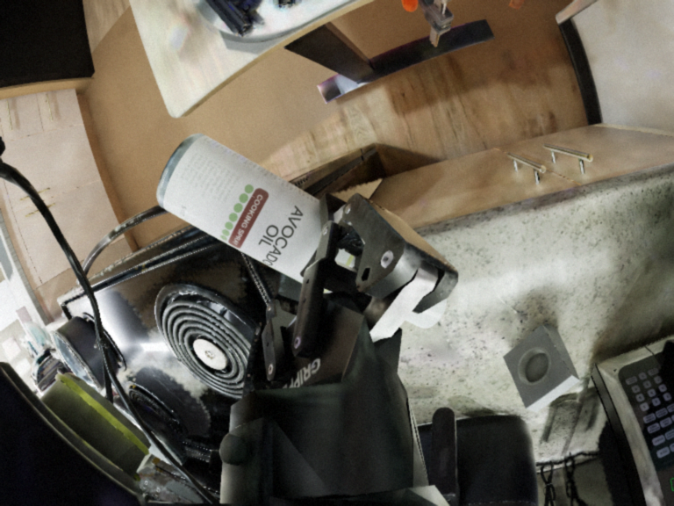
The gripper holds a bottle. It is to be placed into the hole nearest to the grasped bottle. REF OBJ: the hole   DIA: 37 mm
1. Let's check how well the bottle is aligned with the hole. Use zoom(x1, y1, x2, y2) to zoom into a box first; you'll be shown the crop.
zoom(300, 140, 590, 430)
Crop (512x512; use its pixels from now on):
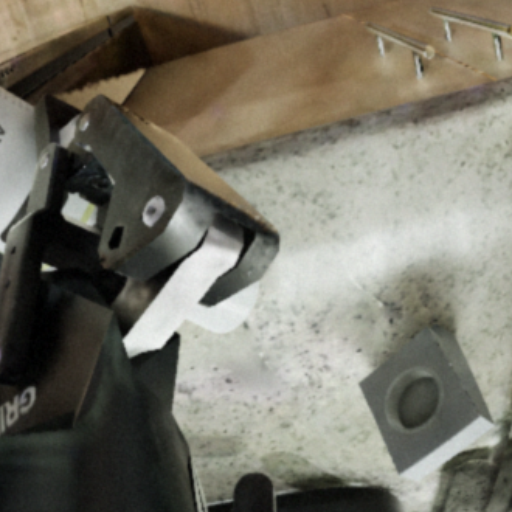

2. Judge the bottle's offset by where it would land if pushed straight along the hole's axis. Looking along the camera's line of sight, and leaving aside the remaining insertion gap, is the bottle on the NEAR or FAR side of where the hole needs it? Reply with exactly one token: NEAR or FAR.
FAR

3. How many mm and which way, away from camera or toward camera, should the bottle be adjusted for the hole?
14.8 mm toward the camera.

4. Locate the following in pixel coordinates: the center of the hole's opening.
x=413, y=399

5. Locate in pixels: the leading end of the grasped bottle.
x=233, y=299

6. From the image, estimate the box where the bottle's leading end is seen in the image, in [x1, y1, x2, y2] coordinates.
[207, 265, 260, 333]

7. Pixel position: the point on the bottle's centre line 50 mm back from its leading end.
x=147, y=252

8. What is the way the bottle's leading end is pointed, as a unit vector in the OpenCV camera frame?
[0.83, 0.47, 0.30]

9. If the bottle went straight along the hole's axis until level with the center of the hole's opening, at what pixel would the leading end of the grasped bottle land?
x=396, y=390
